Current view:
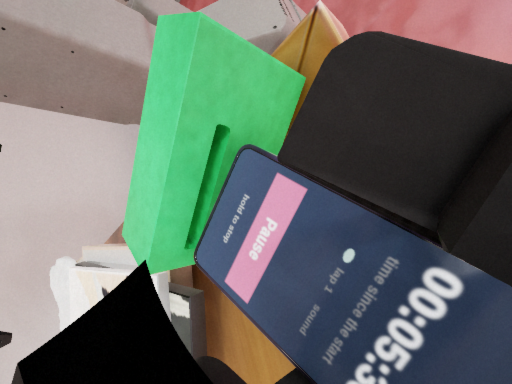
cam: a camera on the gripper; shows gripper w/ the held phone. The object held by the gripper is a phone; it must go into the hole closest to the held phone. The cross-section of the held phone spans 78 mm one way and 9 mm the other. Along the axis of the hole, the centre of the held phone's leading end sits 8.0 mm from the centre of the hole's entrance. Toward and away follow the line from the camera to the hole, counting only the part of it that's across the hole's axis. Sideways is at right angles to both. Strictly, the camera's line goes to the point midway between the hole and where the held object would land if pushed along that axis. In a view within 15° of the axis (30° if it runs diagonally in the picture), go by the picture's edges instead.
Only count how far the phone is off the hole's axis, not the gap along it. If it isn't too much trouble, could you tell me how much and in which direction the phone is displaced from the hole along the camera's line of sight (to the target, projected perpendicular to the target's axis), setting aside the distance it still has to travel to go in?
5.4 mm away from the camera
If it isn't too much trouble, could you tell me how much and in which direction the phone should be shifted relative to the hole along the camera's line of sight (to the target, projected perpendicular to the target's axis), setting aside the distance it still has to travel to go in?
5.4 mm toward the camera
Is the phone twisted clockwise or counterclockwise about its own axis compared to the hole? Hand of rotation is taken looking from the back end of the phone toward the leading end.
clockwise
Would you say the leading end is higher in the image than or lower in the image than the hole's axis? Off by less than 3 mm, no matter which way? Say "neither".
neither
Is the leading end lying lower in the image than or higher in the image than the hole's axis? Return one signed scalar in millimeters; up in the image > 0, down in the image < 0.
-0.2
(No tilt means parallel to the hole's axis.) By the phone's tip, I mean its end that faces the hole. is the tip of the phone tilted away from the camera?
no
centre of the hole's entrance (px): [206, 192]
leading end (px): [218, 203]
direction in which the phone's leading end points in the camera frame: [-0.73, -0.47, 0.50]
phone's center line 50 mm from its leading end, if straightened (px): [279, 254]
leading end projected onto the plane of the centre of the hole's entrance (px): [211, 196]
